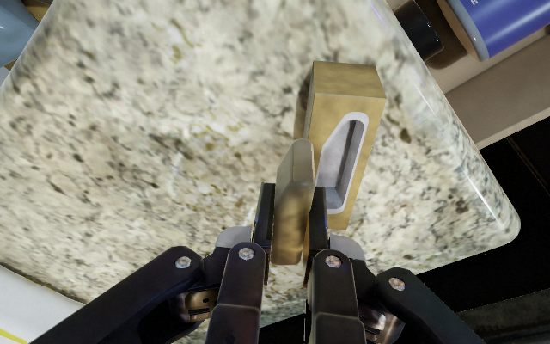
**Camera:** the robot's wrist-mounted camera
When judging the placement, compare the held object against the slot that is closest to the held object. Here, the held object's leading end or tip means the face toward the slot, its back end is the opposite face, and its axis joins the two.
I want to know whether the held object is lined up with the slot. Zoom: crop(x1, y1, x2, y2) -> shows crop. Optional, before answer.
crop(200, 30, 450, 280)
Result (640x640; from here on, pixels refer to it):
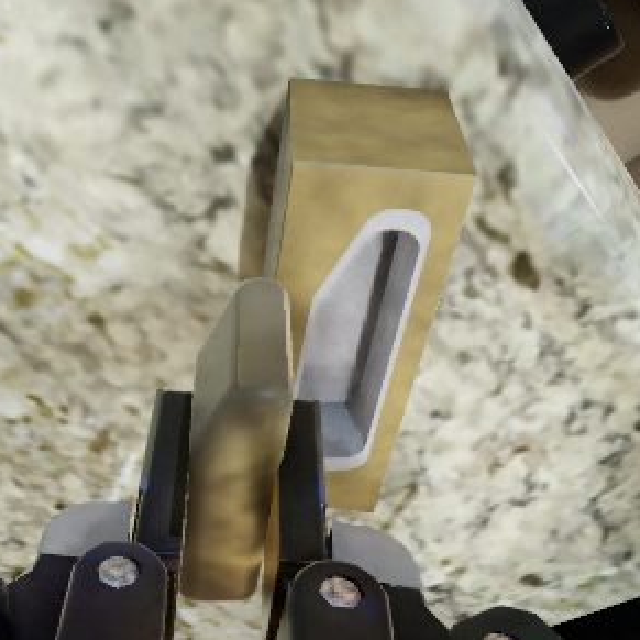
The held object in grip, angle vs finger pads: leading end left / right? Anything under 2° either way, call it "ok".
ok
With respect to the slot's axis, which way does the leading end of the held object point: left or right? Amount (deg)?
0°
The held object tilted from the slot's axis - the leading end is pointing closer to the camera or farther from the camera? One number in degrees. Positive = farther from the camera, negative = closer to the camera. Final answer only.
-1
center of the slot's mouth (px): (346, 357)
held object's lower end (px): (230, 394)
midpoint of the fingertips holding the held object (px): (232, 441)
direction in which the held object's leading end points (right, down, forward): [0.07, -0.66, 0.74]
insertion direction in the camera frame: [0.07, -0.66, 0.75]
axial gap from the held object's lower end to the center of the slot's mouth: 10.2 mm
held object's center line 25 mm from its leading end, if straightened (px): (224, 503)
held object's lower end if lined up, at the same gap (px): (350, 394)
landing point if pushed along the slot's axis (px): (232, 357)
